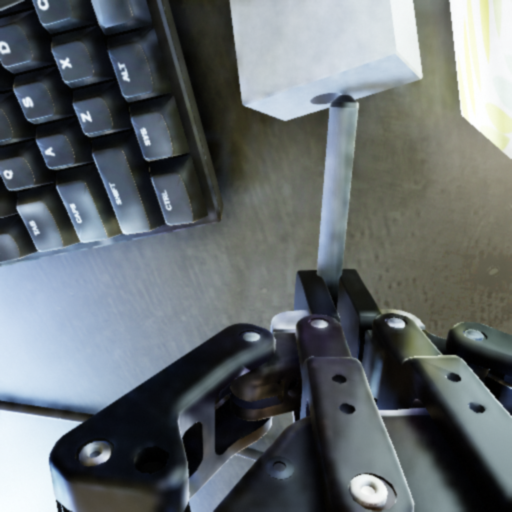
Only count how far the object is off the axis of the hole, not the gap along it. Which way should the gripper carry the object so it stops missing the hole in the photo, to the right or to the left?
It should carry it to the left.
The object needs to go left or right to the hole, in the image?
Left
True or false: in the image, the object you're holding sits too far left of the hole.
False
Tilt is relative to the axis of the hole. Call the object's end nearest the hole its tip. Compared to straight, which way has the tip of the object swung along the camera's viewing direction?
Toward the camera
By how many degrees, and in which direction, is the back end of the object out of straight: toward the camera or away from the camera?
19.3°, away from the camera
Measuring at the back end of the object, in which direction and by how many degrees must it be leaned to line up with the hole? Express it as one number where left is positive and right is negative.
-12.2°
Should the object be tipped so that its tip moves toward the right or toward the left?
Its tip should move toward the left.
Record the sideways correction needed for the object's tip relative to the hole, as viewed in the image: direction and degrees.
Left, 12.2°
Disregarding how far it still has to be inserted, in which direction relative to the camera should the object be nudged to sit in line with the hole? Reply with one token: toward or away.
away
